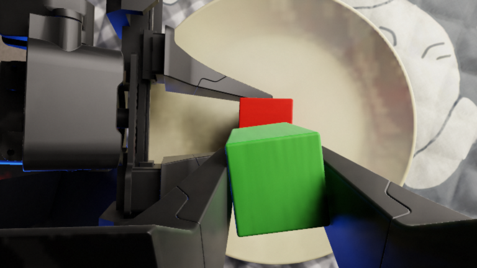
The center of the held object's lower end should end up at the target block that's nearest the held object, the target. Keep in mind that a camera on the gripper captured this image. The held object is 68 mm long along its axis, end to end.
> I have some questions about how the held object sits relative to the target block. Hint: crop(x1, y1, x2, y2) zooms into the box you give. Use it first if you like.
crop(180, 68, 380, 268)
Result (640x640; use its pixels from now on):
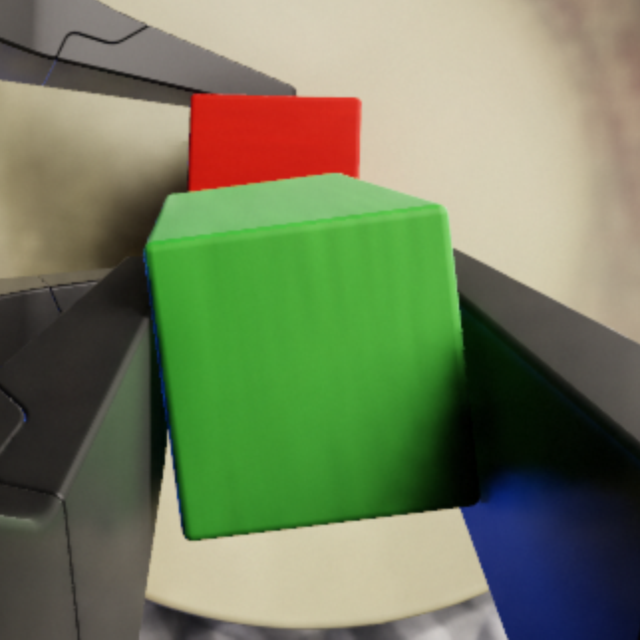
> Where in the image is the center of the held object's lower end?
(263, 271)
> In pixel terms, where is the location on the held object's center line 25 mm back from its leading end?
(276, 298)
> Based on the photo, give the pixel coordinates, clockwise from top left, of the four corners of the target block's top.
(188, 92), (362, 95), (356, 271), (183, 264)
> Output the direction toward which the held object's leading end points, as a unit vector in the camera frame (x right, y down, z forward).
[0.01, -0.08, 1.00]
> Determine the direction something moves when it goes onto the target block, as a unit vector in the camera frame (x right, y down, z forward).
[0.12, 0.00, 0.99]
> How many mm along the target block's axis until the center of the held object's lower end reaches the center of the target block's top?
Hard to tell when looking along the axis: about 11 to 31 mm. A look from the side would help.
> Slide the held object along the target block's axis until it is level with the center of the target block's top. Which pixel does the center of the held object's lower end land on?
(269, 262)
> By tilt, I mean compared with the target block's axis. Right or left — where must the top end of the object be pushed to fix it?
It must be pushed to the left.
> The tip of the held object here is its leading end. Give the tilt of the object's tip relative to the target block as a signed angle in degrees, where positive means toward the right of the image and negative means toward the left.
-6°
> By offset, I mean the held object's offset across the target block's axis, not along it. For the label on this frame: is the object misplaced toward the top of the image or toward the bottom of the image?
Bottom
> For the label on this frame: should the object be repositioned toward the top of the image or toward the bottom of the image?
Top
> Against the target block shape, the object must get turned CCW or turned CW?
CW
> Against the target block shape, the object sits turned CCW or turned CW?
CCW
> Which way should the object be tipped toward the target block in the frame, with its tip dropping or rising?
dropping
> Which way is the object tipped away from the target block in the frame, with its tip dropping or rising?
rising
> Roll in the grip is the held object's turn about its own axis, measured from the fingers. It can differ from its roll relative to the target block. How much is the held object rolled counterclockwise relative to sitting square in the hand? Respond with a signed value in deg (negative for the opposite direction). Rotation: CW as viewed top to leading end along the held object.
6
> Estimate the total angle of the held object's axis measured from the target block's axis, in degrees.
8
